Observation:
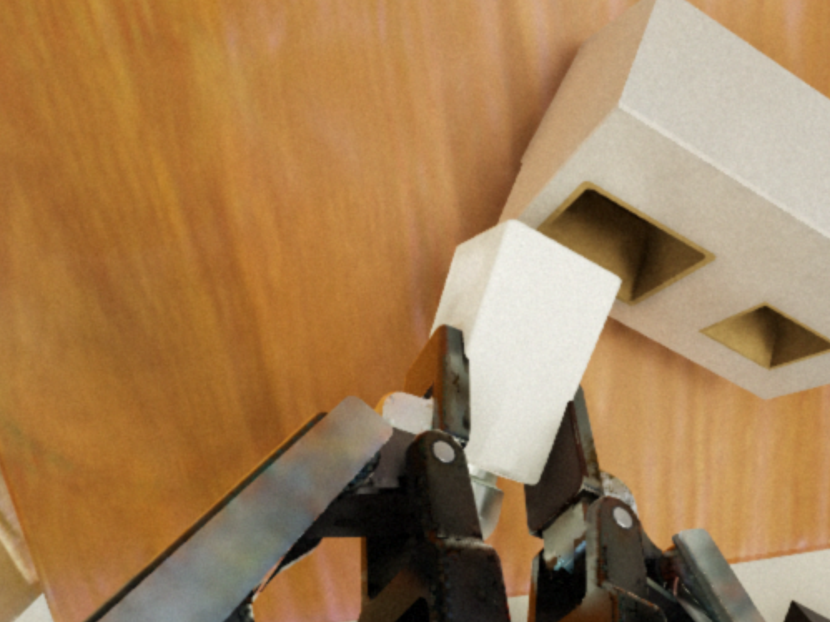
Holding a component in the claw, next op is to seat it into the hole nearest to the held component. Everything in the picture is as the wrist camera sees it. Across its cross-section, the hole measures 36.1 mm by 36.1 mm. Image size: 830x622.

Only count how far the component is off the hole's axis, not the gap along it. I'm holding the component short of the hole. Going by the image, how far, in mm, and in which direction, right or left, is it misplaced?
18 mm, left
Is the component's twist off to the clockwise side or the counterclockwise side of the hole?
clockwise
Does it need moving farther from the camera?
No.
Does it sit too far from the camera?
Yes.
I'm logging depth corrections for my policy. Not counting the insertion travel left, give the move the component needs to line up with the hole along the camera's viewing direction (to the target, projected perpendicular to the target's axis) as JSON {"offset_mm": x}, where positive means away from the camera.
{"offset_mm": -2}
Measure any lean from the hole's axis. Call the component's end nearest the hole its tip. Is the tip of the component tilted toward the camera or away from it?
toward
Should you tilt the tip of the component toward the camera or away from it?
away
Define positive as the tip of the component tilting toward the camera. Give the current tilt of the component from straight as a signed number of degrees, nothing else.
10
